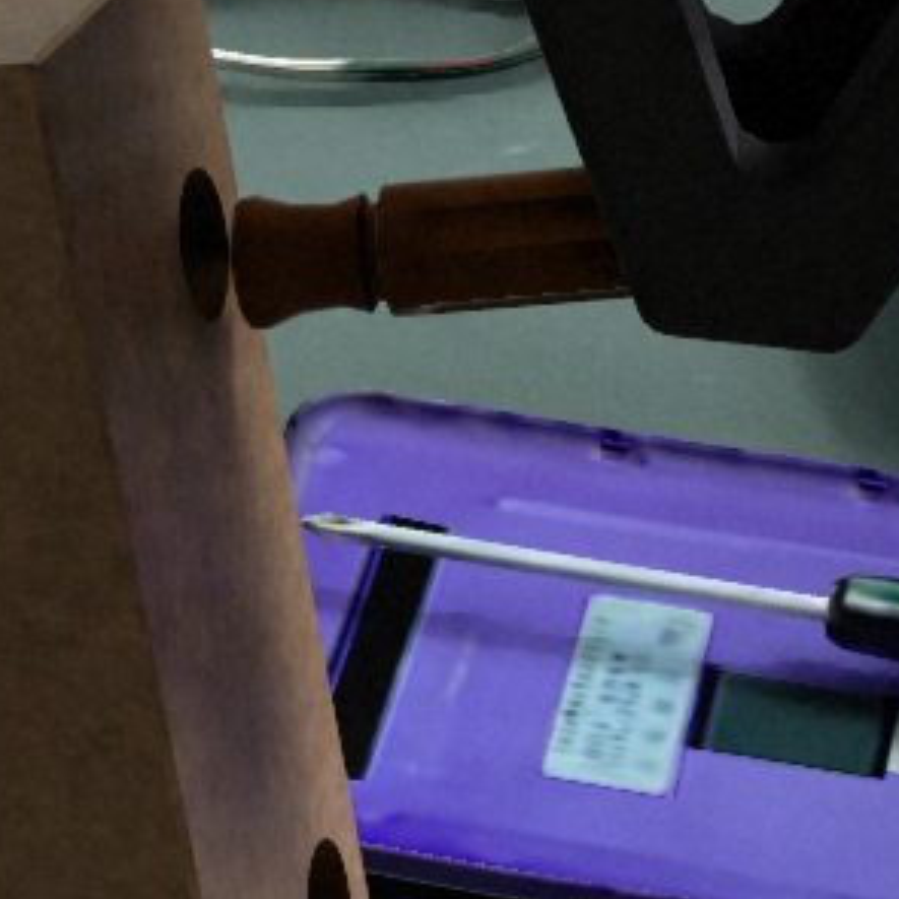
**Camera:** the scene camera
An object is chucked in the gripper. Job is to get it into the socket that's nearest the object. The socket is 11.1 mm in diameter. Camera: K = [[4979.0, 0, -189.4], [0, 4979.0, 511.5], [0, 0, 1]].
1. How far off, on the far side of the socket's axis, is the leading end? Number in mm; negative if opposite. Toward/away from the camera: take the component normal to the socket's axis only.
-0.1
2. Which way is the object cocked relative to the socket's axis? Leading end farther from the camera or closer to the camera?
closer
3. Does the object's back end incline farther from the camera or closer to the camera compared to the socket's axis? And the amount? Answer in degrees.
farther, 7.3 degrees
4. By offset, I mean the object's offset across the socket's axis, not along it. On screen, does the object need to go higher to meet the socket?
Yes
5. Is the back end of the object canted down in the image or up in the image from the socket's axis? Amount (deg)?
down, 0.4 degrees
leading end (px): [242, 263]
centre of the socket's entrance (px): [204, 244]
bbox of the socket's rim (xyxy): [179, 167, 229, 322]
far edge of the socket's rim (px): [228, 242]
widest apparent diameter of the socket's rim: 155 px
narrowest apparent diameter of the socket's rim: 49 px
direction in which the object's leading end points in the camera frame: [-0.96, 0.07, 0.27]
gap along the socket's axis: 2.7 mm
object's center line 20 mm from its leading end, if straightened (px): [516, 237]
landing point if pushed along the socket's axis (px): [205, 267]
